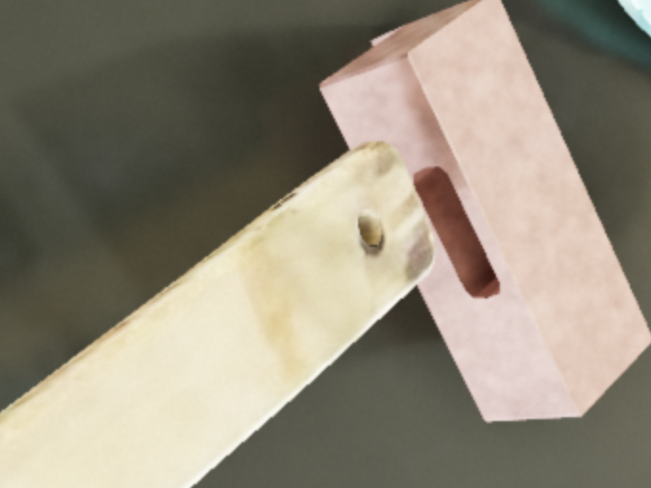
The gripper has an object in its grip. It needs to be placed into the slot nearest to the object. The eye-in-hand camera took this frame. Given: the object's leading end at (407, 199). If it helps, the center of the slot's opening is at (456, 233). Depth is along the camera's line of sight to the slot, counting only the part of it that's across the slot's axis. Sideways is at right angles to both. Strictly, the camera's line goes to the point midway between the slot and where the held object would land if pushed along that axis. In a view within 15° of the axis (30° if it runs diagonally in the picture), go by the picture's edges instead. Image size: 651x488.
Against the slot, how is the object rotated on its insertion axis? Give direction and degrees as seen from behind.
Clockwise 3.0°

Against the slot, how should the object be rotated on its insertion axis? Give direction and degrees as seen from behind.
Anticlockwise 3.0°

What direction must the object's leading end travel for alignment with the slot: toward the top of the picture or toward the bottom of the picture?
down

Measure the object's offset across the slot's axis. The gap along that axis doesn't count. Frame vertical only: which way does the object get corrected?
Toward the bottom

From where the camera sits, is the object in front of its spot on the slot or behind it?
in front

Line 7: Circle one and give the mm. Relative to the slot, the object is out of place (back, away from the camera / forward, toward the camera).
Forward, toward the camera, 6 mm

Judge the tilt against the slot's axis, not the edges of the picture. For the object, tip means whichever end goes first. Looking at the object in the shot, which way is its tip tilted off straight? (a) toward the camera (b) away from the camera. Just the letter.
b

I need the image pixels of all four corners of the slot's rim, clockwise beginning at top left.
(407, 172), (442, 162), (506, 295), (469, 300)

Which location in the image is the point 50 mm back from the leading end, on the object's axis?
(244, 329)

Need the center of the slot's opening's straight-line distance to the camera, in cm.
25.6 cm

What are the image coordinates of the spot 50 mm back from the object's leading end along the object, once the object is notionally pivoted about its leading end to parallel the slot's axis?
(215, 353)

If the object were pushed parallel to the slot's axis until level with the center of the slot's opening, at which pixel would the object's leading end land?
(438, 174)

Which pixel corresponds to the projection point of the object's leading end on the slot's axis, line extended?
(426, 259)
